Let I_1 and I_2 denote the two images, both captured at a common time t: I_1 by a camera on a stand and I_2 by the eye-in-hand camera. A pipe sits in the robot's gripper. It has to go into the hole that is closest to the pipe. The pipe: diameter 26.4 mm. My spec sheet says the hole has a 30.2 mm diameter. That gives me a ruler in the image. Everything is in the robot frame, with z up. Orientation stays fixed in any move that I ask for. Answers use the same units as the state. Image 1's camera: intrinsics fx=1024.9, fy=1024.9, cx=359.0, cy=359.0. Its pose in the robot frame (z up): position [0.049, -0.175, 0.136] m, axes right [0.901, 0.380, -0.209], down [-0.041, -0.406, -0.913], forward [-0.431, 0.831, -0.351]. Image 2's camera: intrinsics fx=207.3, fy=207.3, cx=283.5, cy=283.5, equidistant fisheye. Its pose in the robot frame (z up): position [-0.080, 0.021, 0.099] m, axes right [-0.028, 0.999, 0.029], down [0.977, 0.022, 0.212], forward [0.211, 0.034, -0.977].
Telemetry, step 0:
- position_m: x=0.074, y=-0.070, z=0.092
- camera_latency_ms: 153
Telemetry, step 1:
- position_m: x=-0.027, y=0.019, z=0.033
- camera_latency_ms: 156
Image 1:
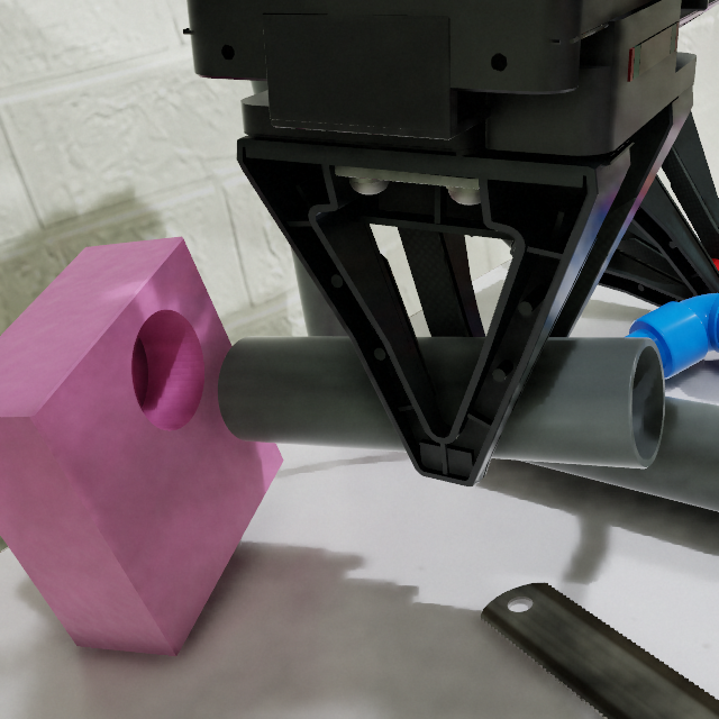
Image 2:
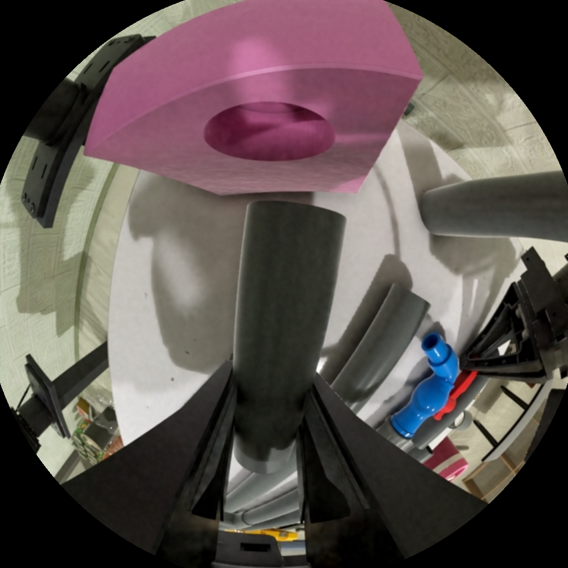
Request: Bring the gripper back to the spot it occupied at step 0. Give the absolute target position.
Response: x=0.074, y=-0.070, z=0.092
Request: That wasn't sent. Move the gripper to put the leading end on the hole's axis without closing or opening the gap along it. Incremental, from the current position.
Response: x=0.000, y=-0.008, z=0.009
